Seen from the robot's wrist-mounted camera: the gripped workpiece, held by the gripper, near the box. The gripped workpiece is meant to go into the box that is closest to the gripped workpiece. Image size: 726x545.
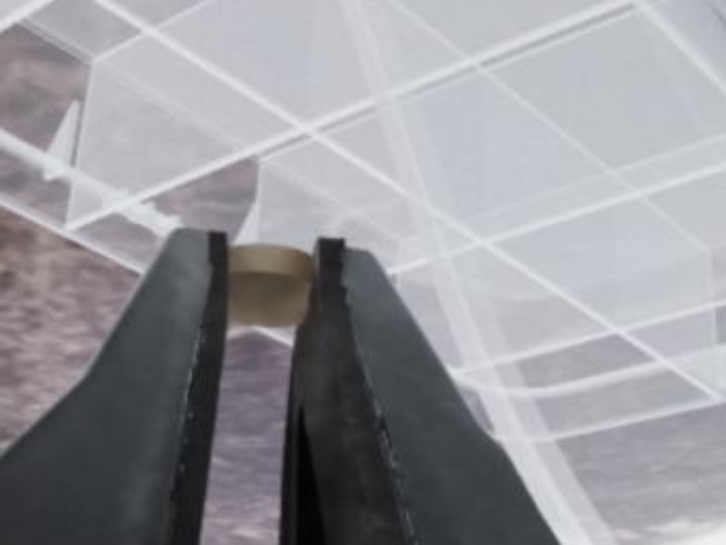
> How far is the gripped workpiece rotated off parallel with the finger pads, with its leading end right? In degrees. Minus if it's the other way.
0
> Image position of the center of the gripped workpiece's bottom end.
(266, 258)
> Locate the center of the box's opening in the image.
(271, 236)
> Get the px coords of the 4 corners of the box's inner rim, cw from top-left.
(70, 230), (305, 132), (477, 242), (245, 316)
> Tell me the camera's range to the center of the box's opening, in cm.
13.3 cm
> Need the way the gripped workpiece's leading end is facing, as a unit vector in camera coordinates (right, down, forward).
[0.06, -0.90, 0.43]
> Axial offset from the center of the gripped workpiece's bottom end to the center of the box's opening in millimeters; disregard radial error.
2.3 mm
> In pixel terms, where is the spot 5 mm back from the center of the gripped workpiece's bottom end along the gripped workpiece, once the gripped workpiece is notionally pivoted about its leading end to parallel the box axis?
(263, 307)
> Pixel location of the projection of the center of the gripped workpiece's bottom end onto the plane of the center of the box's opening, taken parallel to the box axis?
(268, 236)
